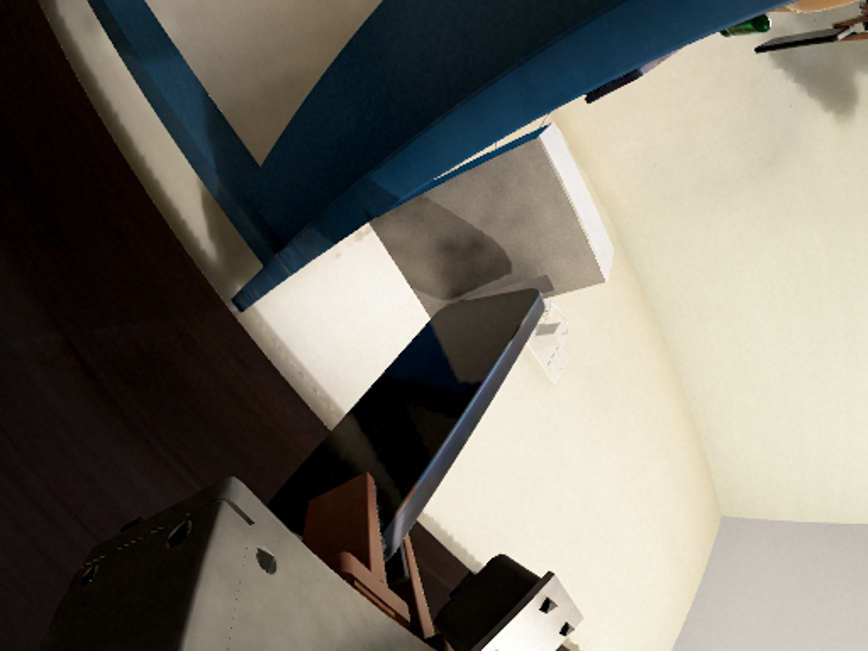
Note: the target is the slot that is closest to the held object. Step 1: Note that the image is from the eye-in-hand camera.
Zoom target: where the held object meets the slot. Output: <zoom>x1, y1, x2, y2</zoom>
<zoom>260, 230, 610, 580</zoom>
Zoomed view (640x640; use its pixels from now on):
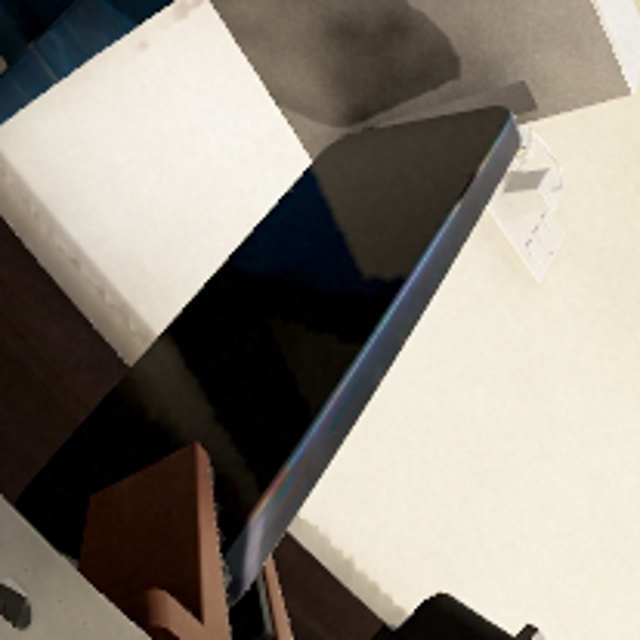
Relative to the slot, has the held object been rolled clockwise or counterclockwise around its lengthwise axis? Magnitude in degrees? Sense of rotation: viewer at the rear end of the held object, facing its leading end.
3° clockwise
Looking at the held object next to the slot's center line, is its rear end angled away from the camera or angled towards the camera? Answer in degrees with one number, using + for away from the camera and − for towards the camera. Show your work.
If it were straight, the held object would be seen about 39° from end-on
It's seen about 42° from end-on
Its rear end leans 42 - 39 = 3° away from the camera, so its leading end points towards the camera
Final answer: 3
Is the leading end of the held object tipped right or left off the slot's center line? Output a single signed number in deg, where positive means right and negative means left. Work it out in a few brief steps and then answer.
Leading end at (427, 131)
50 mm back along its center line: (356, 226)
If it were straight, that would be at (370, 228)
The difference has a component of 13.6 px left
At about 3.54 px/mm, that's 13.6 / 3.54 = 3.8 mm
Its rear end leans asin(3.8 / 50) = 4° that way, so its leading end points right
Final answer: 4
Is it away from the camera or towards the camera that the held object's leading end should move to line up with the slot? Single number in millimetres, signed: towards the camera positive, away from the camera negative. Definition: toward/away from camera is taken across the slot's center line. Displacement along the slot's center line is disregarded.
-2.1
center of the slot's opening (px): (433, 123)
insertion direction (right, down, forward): [0.42, -0.58, 0.70]
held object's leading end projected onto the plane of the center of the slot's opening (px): (434, 118)
